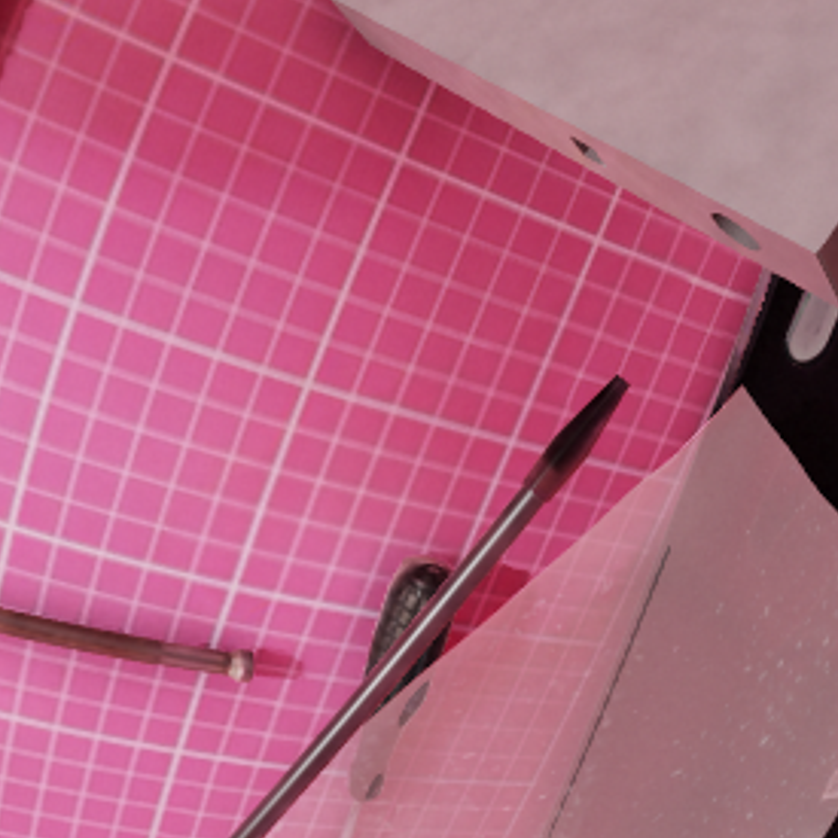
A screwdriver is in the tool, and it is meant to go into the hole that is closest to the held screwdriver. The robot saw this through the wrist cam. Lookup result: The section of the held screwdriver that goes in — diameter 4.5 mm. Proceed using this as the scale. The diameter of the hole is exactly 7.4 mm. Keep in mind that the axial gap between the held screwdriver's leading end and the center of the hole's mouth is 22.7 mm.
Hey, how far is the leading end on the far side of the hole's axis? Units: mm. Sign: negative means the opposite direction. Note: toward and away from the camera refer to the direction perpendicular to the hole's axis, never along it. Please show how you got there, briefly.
Leading end at (623, 379), hole at (735, 232)
Gap along the axis ≈ 22.7 mm
Pushed straight in, it lands at (739, 228)
Its miss has a component of 5.6 px nearer to the camera
Scale that way ≈ 2.01 px/mm
Offset = 5.6 / 2.01 = 2.8 mm
=> -2.8

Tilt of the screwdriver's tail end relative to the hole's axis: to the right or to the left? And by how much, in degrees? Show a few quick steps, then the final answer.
Leading end at (623, 379)
50 mm back along its center line: (366, 701)
If it were straight, that would be at (361, 699)
The difference has a component of 4.9 px to the right
At about 8.51 px/mm, that's 4.9 / 8.51 = 0.6 mm
Its tail end leans asin(0.6 / 50) = 1° that way, so its leading end points to the left
=> right, 1°
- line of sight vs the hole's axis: 76°
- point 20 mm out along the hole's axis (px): (636, 362)
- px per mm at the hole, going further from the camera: 2.0
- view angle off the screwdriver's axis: 88°
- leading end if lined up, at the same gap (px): (622, 379)
